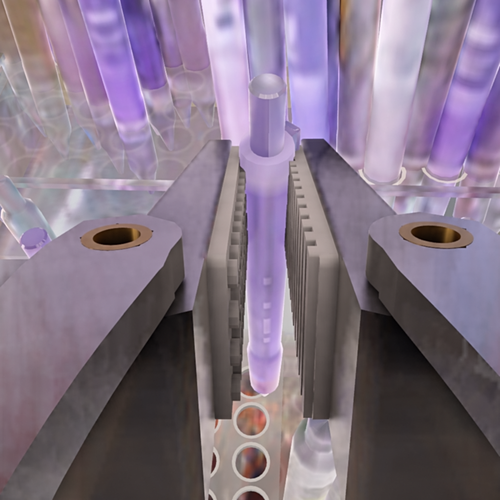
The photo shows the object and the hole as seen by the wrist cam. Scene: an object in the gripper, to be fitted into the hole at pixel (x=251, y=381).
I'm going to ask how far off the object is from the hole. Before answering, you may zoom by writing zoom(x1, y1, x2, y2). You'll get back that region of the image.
zoom(200, 330, 310, 440)
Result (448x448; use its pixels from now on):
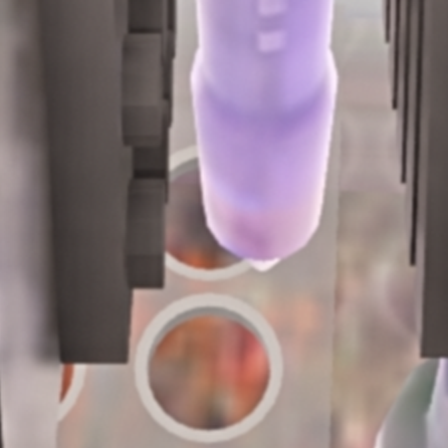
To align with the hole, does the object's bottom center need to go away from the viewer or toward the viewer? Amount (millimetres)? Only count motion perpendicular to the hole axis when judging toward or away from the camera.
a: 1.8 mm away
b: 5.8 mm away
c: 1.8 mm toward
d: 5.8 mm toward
b
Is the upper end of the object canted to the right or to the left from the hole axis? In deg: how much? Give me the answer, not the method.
right, 1°
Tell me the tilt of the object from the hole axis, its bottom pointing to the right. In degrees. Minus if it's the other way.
-1
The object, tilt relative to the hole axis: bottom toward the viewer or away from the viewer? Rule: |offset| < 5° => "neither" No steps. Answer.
neither
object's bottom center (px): [262, 263]
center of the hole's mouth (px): [210, 210]
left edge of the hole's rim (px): [150, 213]
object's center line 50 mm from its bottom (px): [264, 45]
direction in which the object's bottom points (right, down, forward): [0.02, 0.56, 0.83]
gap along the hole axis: 0.7 mm
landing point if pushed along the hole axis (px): [262, 266]
